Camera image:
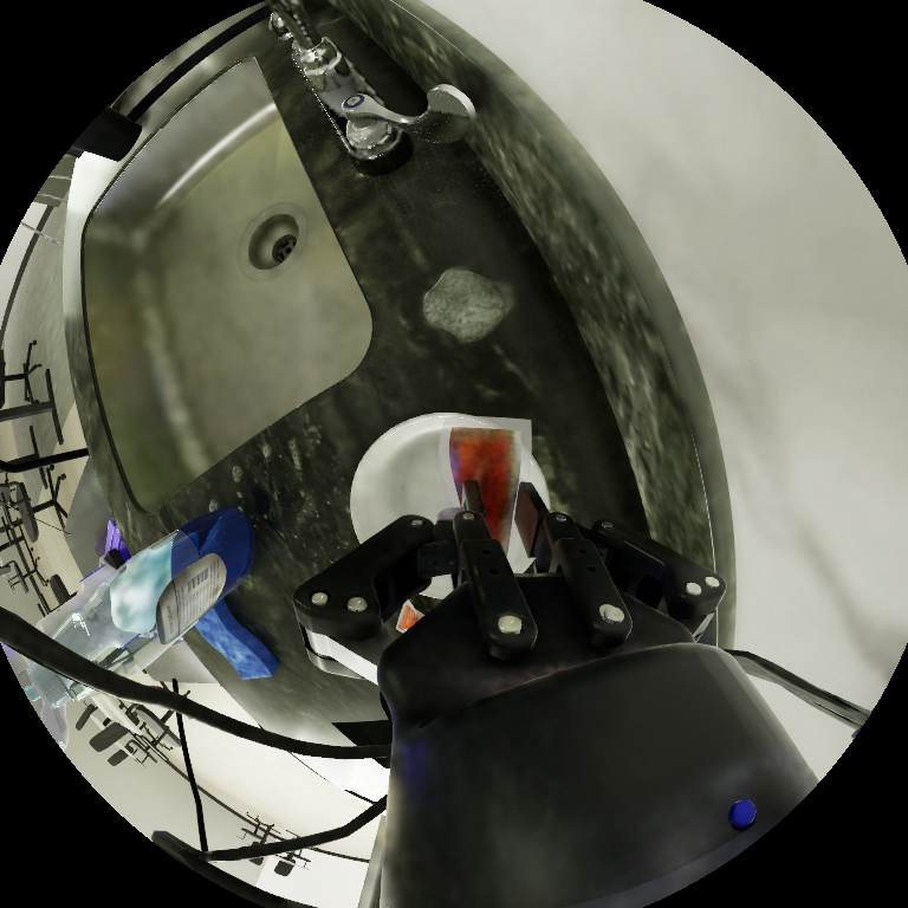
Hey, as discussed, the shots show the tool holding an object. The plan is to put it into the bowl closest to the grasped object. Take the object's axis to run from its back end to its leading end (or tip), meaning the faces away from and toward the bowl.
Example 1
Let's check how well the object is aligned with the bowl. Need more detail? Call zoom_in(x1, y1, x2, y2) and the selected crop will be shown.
zoom_in(190, 210, 700, 720)
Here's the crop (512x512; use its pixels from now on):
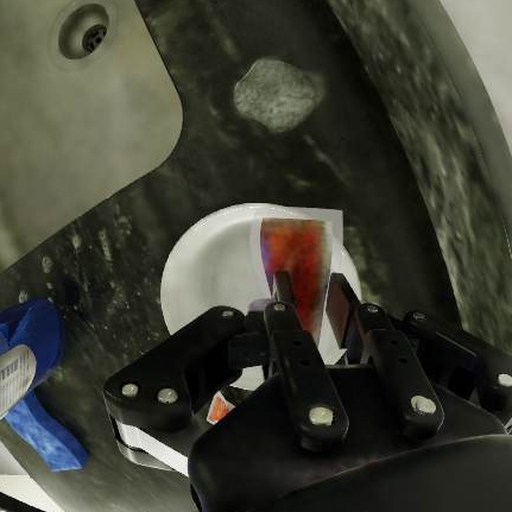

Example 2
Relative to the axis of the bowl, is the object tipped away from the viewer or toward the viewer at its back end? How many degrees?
toward, 6°

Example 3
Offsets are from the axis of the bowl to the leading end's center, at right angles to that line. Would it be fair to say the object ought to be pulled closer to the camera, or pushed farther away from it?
pushed

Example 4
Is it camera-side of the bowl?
Yes.

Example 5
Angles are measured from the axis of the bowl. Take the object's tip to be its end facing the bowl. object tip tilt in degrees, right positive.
-6

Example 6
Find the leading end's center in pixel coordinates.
(288, 298)

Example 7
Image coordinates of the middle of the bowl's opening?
(258, 307)

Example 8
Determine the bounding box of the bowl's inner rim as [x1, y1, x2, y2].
[164, 207, 357, 388]

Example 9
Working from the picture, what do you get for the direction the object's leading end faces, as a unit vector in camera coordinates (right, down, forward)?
[-0.03, -0.12, 0.99]

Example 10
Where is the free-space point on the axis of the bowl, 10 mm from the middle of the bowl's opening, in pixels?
(256, 314)

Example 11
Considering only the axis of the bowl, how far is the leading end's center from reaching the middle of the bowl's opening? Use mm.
14.5 mm

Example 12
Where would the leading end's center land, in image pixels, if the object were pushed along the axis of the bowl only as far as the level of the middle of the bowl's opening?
(289, 288)
